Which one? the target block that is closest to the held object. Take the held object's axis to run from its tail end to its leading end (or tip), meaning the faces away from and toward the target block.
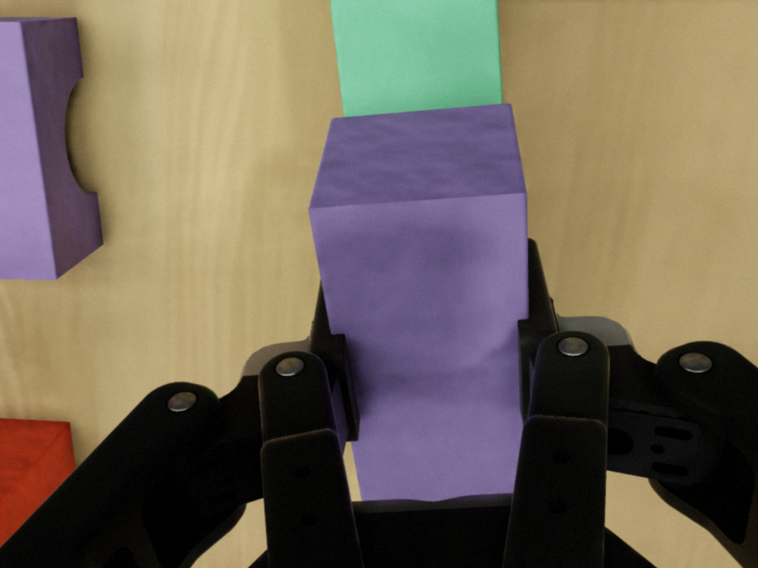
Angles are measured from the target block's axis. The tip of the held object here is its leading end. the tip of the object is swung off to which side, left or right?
left
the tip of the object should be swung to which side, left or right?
right
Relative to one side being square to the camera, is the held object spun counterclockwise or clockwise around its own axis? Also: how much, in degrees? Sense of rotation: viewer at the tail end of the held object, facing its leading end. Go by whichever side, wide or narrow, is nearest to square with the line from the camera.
Counterclockwise, 5°
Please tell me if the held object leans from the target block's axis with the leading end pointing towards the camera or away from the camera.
Towards
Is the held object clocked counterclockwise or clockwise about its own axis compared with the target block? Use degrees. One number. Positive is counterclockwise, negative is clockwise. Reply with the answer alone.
-1
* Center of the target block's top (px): x=435, y=247
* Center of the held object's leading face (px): x=433, y=264
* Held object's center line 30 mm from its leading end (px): x=432, y=346
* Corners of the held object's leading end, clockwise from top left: x=330, y=118, x=511, y=102, x=518, y=383, x=372, y=390
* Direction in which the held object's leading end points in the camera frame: [0.07, -0.58, 0.81]
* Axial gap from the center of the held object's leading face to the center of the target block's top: 12.6 mm
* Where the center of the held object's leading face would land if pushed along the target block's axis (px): x=434, y=248
